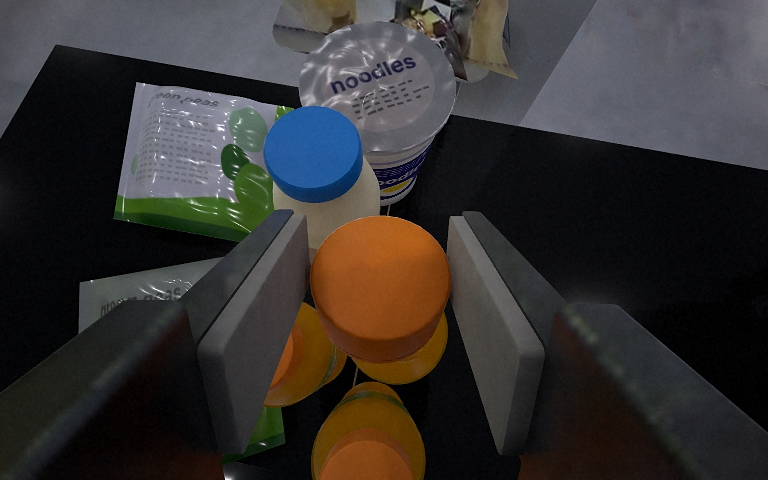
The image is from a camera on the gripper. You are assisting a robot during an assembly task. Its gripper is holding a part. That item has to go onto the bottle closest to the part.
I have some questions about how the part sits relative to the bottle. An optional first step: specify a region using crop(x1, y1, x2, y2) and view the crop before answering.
crop(270, 210, 480, 420)
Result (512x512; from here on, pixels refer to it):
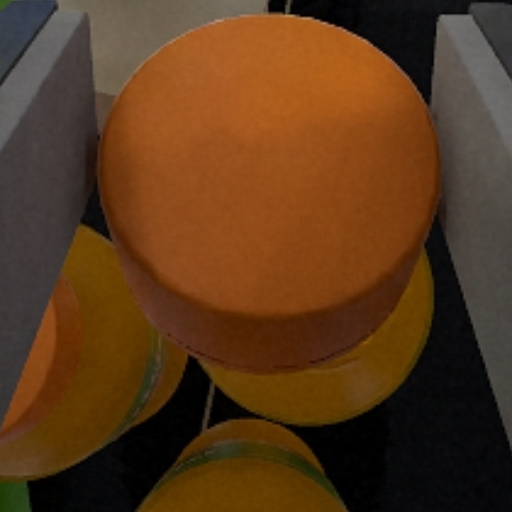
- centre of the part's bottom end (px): (267, 223)
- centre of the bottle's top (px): (321, 273)
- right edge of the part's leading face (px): (416, 223)
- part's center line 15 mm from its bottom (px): (270, 160)
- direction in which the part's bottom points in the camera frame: [-0.03, 0.53, 0.84]
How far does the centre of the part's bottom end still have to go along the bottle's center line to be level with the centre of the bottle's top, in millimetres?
Hard to tell from nearly end-on: roughly 35 to 50 mm. A side view would settle it.
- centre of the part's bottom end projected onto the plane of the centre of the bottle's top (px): (264, 258)
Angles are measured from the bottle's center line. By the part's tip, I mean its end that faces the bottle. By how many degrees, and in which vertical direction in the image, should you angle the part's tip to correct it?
15° up
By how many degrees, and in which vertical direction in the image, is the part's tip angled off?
15° down
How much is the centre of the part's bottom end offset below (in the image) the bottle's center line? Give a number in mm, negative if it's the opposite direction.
-2.1
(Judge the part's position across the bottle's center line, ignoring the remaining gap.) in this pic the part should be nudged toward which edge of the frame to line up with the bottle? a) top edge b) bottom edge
b
